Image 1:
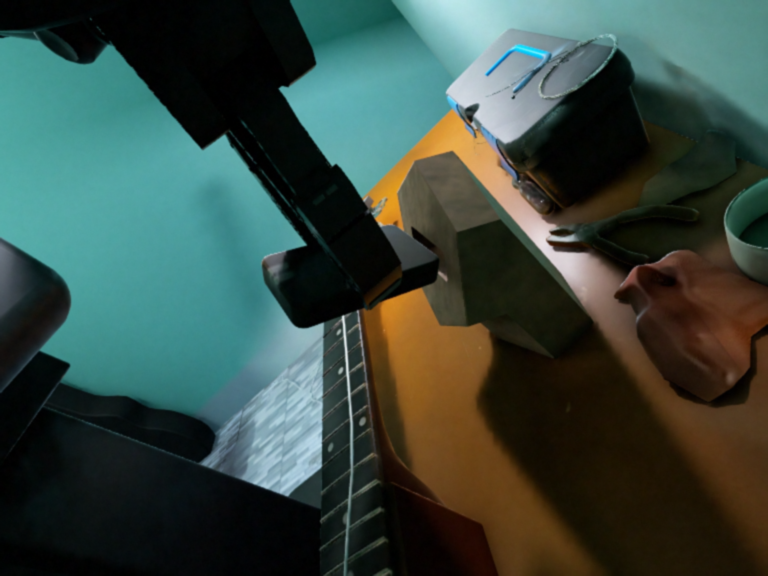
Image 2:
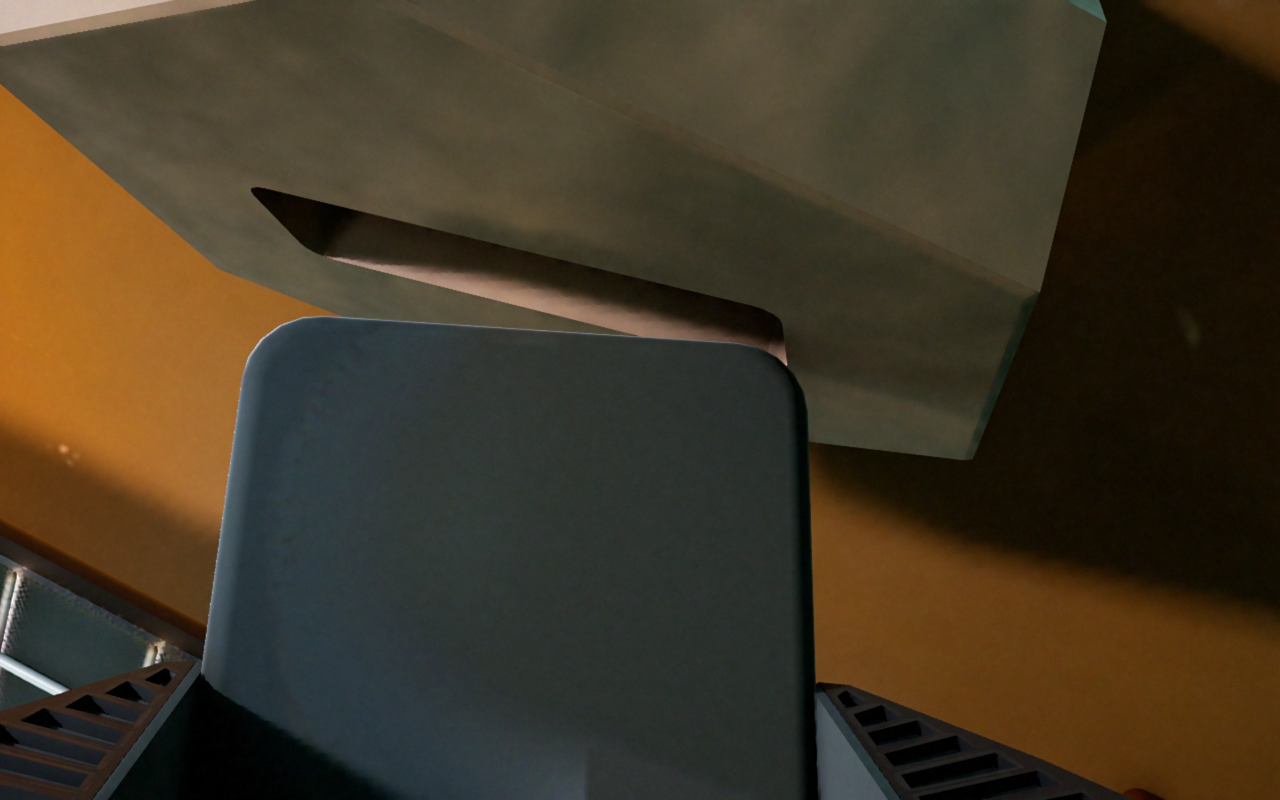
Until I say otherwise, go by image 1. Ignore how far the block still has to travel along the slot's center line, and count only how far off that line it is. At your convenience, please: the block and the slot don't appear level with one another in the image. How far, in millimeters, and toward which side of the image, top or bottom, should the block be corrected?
Toward the bottom, 3.6 mm
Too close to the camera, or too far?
Too close.
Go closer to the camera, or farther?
Farther.
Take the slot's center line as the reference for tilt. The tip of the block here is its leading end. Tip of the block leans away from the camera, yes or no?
Yes
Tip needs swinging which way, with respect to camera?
Toward the camera.
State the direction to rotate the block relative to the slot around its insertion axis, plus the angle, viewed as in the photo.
counterclockwise, 13°
